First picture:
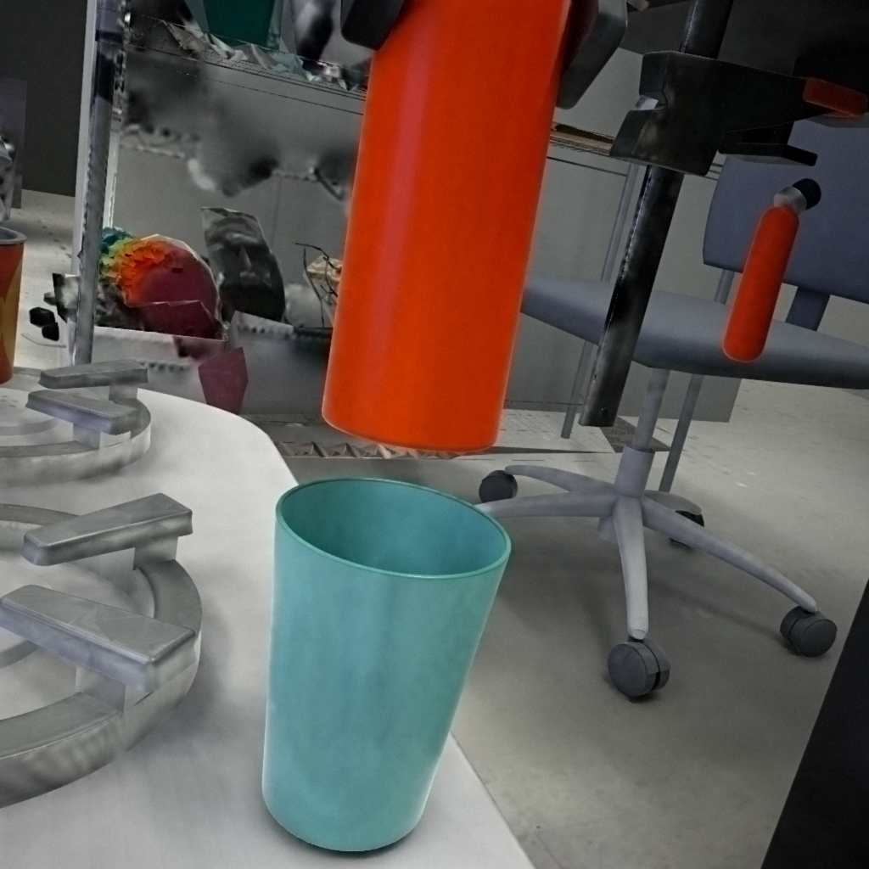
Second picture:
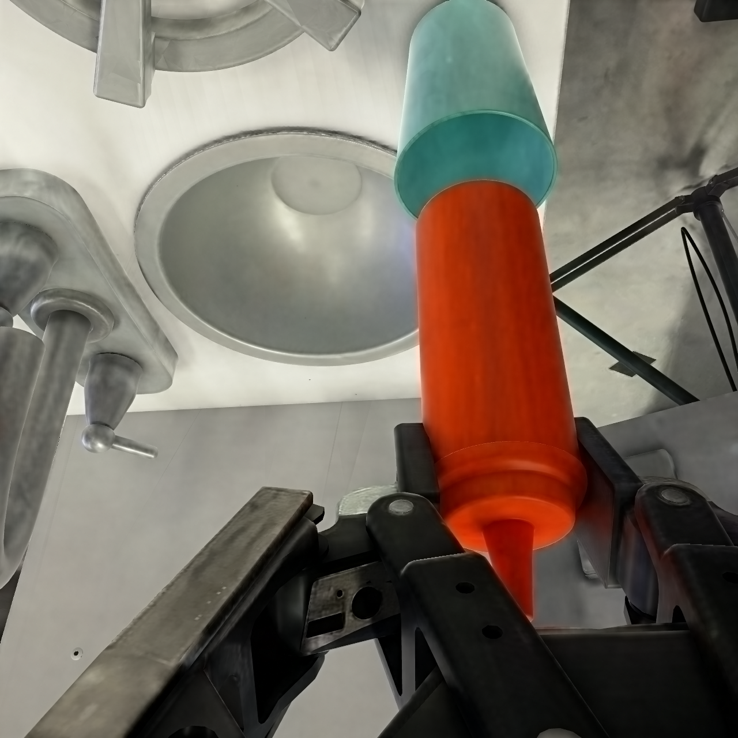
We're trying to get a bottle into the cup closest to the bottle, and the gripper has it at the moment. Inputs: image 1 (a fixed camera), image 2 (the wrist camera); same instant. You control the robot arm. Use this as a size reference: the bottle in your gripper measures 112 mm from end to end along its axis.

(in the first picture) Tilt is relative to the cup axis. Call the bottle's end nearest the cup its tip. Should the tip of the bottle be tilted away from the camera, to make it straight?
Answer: Yes
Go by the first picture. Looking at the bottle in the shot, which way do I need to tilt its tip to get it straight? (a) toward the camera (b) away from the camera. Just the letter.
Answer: b
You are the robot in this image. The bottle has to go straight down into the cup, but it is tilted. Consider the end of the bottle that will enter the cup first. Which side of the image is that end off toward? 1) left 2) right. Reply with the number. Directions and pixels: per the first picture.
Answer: 2
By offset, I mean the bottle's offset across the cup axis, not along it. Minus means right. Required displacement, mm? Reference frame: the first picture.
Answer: -0.7 mm
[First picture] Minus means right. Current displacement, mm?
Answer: 0.7 mm
